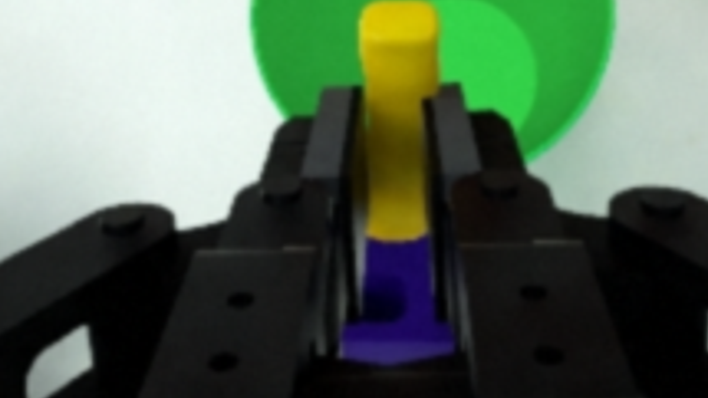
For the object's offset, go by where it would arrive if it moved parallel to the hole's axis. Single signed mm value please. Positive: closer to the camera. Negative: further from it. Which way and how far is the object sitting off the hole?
-1.8

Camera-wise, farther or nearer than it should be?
Farther

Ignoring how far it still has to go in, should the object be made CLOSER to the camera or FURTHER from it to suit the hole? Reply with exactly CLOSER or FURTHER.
CLOSER

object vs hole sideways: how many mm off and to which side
4.1 mm, right

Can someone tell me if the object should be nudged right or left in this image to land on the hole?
It should be nudged left.
